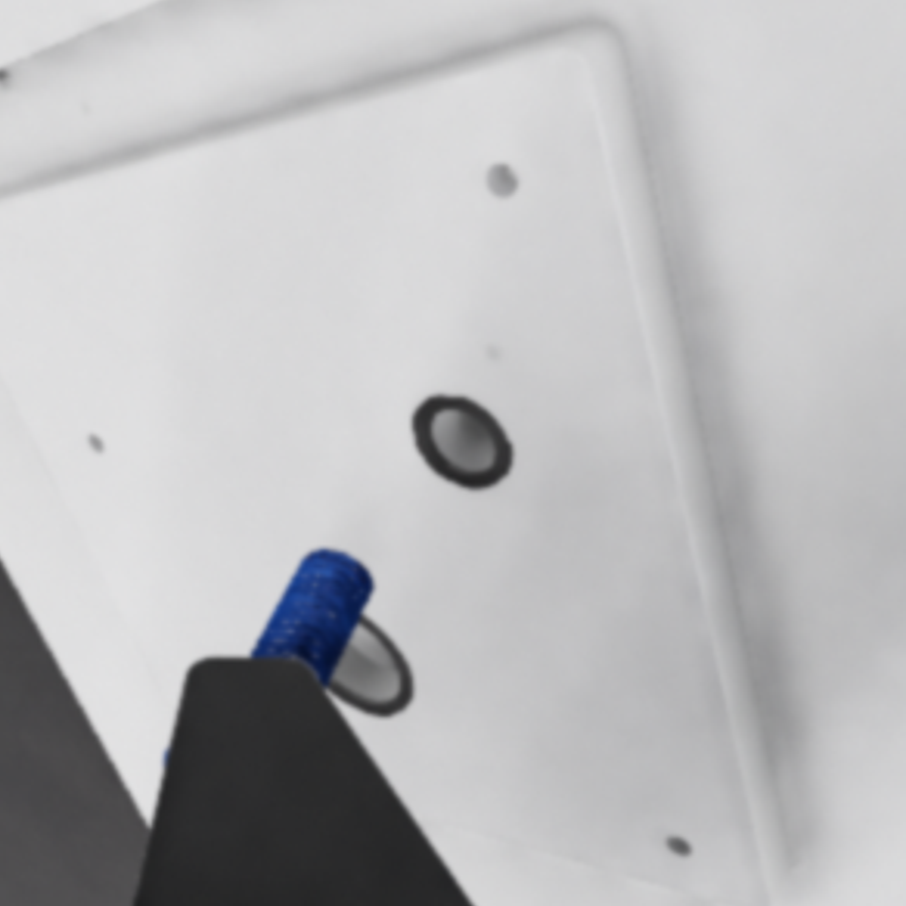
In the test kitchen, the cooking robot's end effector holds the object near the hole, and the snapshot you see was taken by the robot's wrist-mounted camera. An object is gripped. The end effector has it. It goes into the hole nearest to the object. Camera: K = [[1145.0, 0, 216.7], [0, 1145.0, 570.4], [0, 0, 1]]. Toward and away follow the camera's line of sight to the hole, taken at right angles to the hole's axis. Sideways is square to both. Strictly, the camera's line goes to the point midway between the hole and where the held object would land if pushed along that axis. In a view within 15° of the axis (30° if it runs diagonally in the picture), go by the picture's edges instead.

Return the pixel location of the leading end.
(338, 574)
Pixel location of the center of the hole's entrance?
(460, 443)
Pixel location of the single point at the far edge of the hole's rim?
(441, 462)
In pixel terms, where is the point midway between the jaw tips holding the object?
(248, 714)
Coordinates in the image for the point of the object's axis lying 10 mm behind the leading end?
(301, 642)
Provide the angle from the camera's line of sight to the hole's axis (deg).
45
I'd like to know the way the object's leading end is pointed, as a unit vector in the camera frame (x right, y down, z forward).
[0.44, -0.70, 0.57]
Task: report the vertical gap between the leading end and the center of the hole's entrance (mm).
23.8
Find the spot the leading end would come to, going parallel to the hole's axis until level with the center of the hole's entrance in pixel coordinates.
(452, 457)
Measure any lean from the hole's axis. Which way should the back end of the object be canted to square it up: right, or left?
It should be canted left.
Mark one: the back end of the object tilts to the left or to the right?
right
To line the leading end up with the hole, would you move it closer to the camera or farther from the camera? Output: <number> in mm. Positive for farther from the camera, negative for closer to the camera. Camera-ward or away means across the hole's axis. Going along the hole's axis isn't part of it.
-2.6
